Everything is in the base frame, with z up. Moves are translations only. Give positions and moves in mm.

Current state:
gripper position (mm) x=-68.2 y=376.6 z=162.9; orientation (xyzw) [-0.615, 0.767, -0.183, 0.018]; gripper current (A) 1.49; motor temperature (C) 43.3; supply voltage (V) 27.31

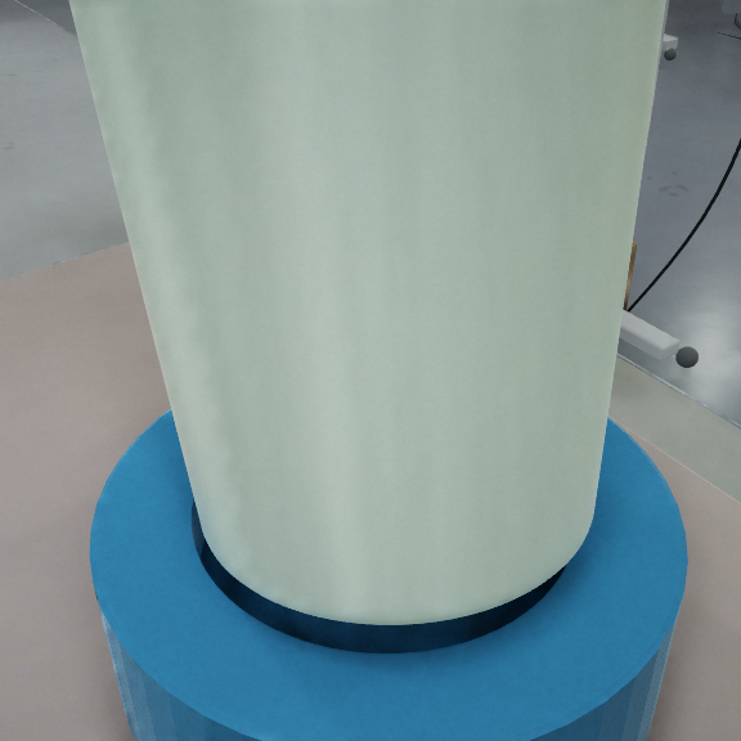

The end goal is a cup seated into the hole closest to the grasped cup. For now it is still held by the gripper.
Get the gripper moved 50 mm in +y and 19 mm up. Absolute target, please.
x=-68.2 y=426.6 z=181.9
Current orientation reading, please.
[-0.615, 0.767, -0.183, 0.018]
